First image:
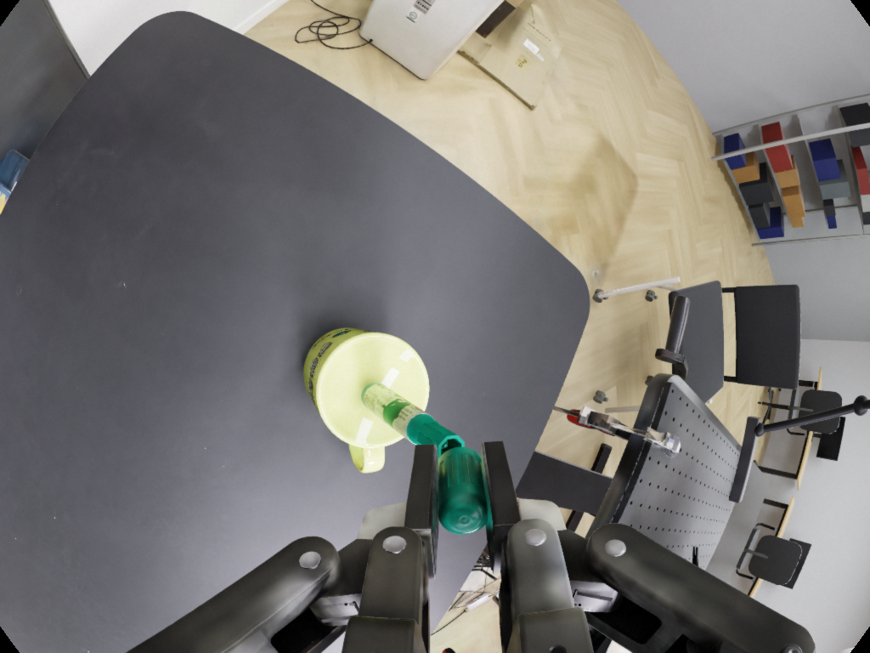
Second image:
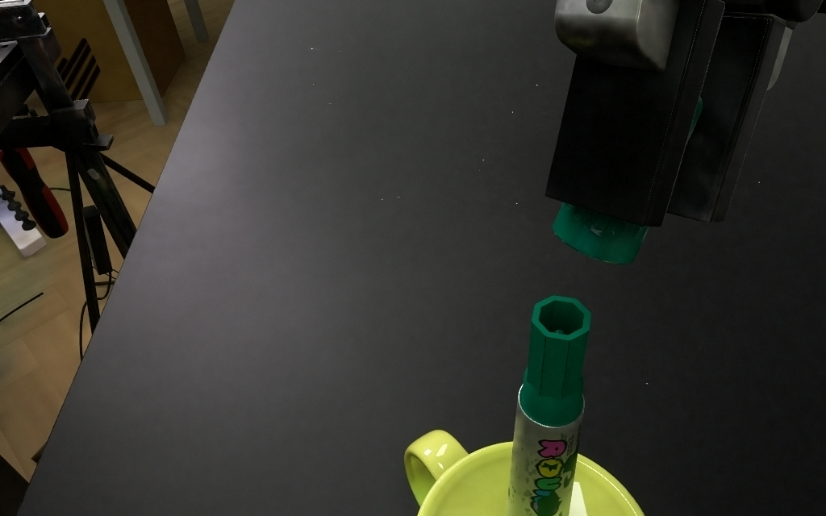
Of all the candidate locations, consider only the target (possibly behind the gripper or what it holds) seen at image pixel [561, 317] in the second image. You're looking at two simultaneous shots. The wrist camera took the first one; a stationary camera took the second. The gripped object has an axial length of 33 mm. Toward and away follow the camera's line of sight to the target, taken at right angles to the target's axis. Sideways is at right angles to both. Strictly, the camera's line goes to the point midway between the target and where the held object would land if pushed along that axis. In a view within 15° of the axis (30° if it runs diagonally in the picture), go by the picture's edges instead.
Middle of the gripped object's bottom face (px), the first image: (460, 467)
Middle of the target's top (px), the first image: (451, 449)
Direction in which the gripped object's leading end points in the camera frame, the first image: [0.03, -0.08, 1.00]
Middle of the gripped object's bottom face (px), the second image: (592, 243)
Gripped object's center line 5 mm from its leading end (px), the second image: (602, 220)
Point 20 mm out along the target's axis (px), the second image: (569, 249)
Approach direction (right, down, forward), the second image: [0.08, 0.72, 0.69]
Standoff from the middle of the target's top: 18.5 mm
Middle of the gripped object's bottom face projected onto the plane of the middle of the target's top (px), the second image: (582, 305)
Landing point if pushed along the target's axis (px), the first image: (438, 451)
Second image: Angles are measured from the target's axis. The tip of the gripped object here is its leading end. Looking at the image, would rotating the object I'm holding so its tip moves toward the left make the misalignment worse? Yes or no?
Yes
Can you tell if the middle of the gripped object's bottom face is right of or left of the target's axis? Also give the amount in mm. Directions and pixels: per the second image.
4.1 mm right
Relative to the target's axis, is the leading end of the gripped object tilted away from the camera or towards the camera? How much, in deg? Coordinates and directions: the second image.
22.5 deg towards
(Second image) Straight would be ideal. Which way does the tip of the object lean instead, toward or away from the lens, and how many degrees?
Toward the lens, 22.5°
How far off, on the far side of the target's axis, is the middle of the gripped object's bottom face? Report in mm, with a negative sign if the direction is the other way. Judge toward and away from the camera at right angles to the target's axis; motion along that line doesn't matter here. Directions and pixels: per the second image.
4.4
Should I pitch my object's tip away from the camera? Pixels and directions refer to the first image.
No.
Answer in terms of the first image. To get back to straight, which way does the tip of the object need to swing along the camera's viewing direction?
Toward the camera
